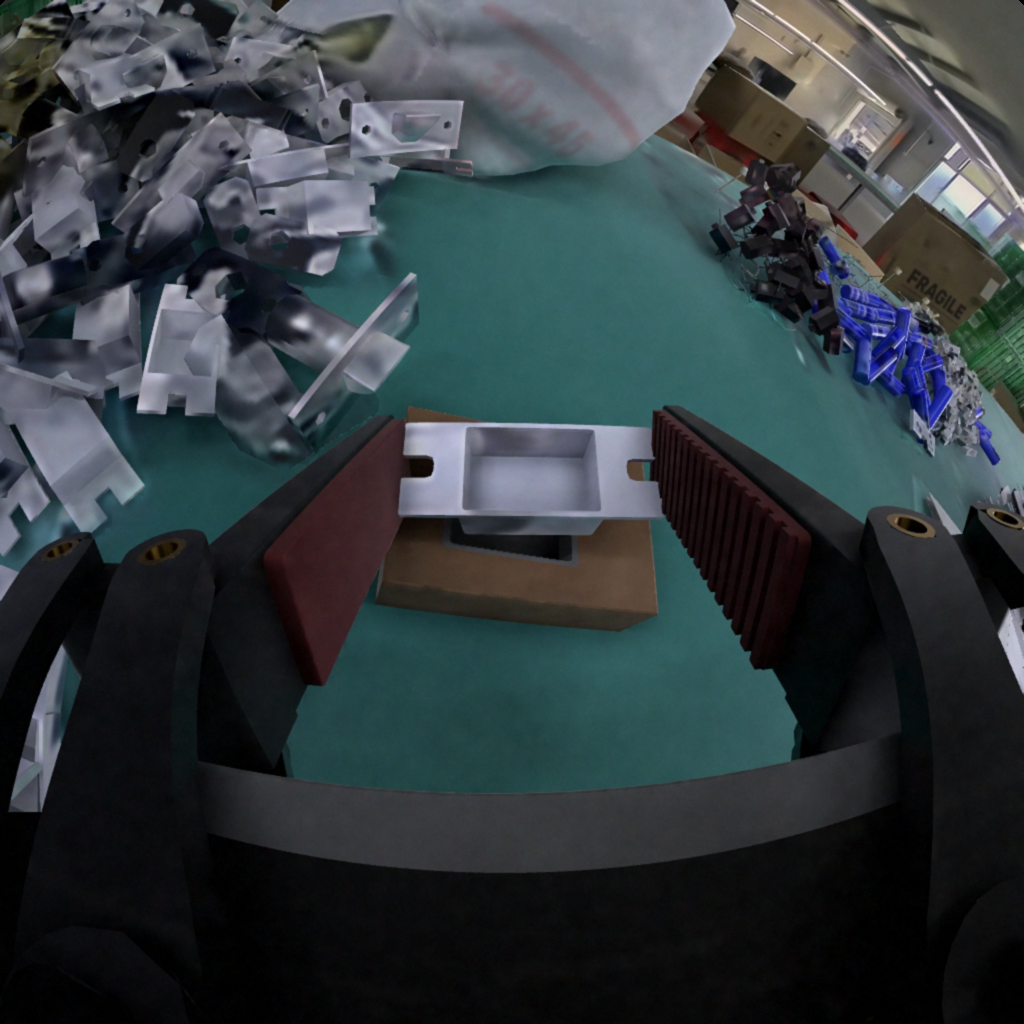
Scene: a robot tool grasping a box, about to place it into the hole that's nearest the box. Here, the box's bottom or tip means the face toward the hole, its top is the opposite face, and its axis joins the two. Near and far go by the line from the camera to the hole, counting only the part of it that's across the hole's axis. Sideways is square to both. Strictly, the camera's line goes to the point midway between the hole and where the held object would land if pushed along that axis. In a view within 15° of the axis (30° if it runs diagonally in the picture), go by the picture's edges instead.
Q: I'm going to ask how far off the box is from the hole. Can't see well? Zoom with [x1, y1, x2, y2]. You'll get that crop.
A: [400, 400, 670, 670]
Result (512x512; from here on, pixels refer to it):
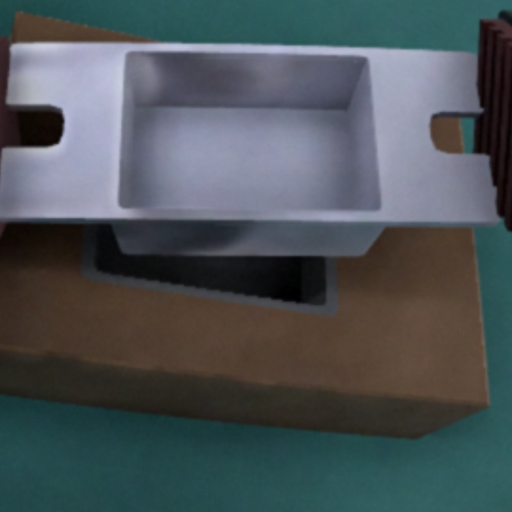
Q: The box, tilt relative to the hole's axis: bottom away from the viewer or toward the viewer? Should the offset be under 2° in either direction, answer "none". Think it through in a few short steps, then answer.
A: Bottom at [242, 178]
10 mm back along its center line: [247, 145]
If it were straight, that would be at [270, 143]
The difference has a component of 13.3 px toward the viewer
At about 6.25 px/mm, that's 13.3 / 6.25 = 2.1 mm
Its top leans asin(2.1 / 10) = 12° that way, so its bottom points away from the viewer
Final answer: Away
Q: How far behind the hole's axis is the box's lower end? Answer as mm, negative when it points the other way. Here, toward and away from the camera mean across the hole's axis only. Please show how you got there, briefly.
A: Bottom at [242, 178], hole at [216, 210]
Gap along the axis ≈ 11.1 mm
Pushed straight in, it lands at [215, 213]
Its miss has a component of 2.6 px toward the viewer
Scale that way ≈ 5.77 px/mm
Offset = 2.6 / 5.77 = 0.5 mm
Final answer: -0.5
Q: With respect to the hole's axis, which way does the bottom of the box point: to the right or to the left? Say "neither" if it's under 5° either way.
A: Right
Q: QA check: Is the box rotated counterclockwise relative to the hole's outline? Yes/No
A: Yes
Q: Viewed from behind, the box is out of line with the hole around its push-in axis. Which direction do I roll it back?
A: Clockwise
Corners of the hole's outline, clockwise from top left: [107, 115], [321, 158], [326, 306], [94, 271]
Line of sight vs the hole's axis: 33°
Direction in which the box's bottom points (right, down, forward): [-0.03, 0.39, 0.92]
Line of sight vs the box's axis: 26°
